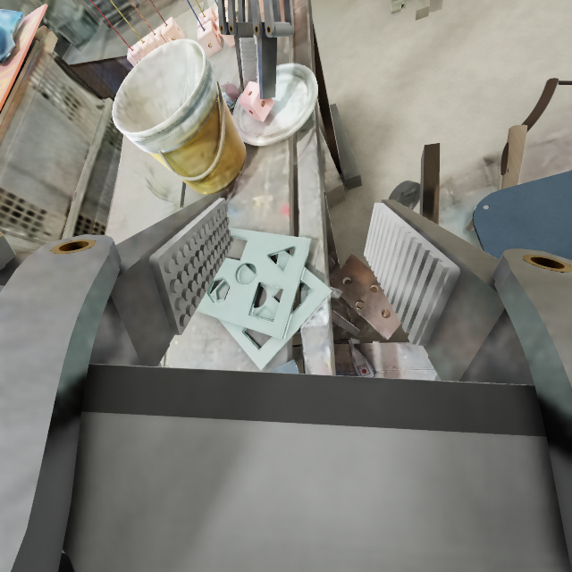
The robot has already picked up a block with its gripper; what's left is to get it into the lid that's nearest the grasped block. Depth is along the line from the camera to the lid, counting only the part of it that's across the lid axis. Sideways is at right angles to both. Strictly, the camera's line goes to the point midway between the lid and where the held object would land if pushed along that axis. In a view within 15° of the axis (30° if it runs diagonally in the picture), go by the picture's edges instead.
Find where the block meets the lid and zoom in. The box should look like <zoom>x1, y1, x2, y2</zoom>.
<zoom>190, 20, 350, 180</zoom>
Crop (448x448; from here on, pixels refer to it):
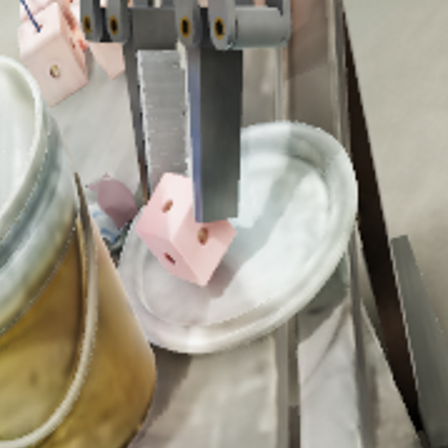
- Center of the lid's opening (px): [228, 229]
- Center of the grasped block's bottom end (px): [202, 254]
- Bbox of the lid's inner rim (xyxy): [132, 135, 333, 325]
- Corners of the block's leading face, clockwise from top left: [200, 221], [237, 232], [205, 287], [169, 274]
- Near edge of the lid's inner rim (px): [263, 301]
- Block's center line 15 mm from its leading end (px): [185, 230]
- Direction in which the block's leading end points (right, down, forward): [0.49, 0.16, 0.86]
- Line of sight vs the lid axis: 54.9 degrees
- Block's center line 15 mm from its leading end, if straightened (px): [189, 227]
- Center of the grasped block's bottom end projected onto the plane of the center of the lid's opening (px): [207, 263]

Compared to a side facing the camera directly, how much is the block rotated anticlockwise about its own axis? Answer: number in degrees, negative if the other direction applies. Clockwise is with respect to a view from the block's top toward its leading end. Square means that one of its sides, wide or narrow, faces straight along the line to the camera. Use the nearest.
21.3

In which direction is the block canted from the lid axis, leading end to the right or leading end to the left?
Right

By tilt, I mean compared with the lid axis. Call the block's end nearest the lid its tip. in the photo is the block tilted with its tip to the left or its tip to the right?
right

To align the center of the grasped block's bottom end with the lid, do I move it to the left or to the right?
Right

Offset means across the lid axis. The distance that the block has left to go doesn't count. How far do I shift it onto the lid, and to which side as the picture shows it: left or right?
17 mm to the right

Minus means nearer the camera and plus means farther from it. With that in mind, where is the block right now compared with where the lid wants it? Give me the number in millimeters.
-12 mm

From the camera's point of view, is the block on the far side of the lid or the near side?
The near side
